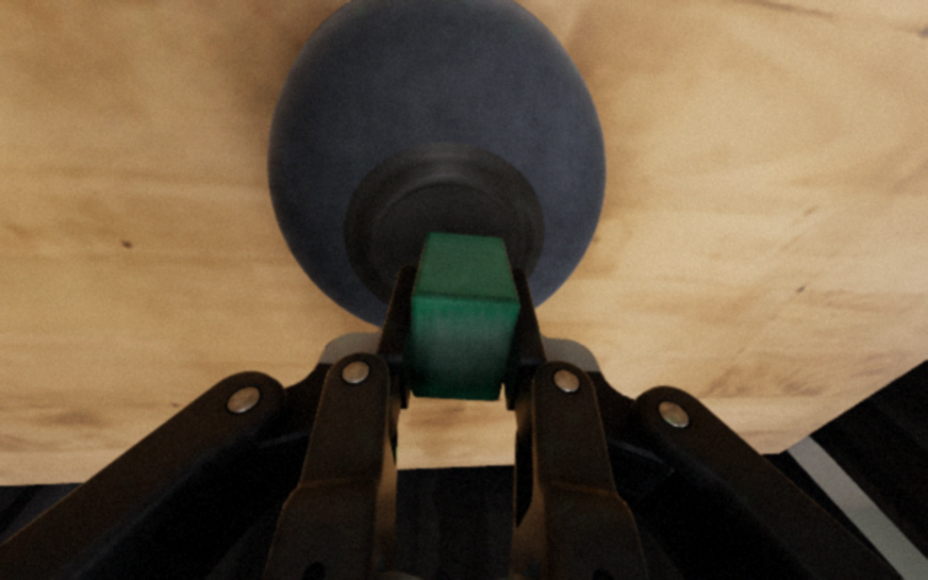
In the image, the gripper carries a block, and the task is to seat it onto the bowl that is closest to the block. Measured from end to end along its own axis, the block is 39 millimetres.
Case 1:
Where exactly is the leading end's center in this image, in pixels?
(460, 279)
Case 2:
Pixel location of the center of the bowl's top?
(447, 251)
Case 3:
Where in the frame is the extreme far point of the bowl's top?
(454, 312)
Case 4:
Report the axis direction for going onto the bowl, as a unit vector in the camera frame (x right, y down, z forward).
[-0.08, -0.62, 0.78]
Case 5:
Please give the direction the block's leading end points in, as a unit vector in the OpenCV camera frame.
[-0.01, -0.54, 0.84]
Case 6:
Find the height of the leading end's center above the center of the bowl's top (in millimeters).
16.3 mm
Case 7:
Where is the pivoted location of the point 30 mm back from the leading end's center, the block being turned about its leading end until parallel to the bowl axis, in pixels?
(468, 341)
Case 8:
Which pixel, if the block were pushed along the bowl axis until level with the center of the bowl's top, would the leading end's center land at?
(457, 255)
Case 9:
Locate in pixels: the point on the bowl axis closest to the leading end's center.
(449, 275)
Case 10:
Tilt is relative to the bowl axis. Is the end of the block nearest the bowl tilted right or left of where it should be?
right
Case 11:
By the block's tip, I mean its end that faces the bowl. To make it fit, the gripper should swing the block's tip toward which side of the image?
Left
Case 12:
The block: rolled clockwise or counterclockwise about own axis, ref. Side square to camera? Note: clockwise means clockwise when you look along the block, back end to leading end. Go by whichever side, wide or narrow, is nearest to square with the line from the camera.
Clockwise
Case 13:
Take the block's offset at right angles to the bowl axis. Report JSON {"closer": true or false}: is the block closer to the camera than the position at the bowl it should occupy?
{"closer": false}
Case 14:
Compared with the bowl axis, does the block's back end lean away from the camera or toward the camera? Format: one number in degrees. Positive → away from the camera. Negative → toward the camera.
-6
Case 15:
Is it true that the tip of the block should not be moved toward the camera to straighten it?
No
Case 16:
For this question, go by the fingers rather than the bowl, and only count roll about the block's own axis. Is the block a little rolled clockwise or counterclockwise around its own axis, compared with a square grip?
Clockwise
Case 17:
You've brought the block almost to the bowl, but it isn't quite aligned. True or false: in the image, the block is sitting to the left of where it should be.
False
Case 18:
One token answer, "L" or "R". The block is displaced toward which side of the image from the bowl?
R
